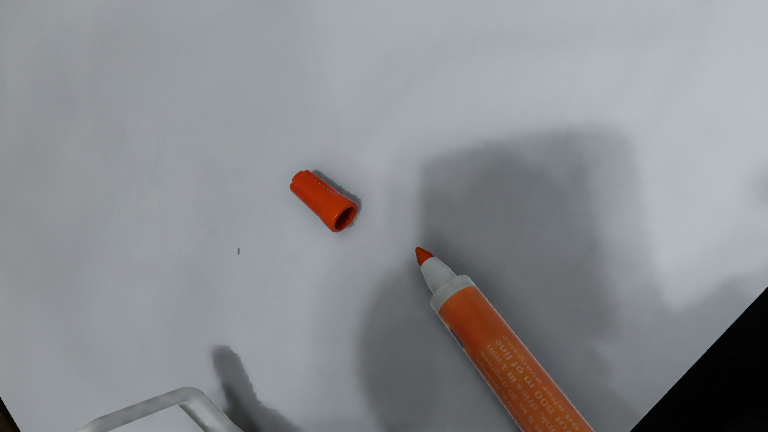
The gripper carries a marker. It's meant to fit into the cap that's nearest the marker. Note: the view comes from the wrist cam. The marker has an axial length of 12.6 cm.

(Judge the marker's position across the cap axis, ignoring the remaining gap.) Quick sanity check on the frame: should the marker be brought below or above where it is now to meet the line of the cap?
Below

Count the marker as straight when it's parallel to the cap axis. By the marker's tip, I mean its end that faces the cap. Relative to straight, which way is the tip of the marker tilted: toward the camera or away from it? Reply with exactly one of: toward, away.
away

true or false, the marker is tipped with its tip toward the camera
false

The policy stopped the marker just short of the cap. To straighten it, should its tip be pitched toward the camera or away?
Its tip should be pitched toward the camera.

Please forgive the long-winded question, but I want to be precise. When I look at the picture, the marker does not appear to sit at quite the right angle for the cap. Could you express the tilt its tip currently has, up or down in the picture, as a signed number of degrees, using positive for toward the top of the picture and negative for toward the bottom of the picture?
+12°
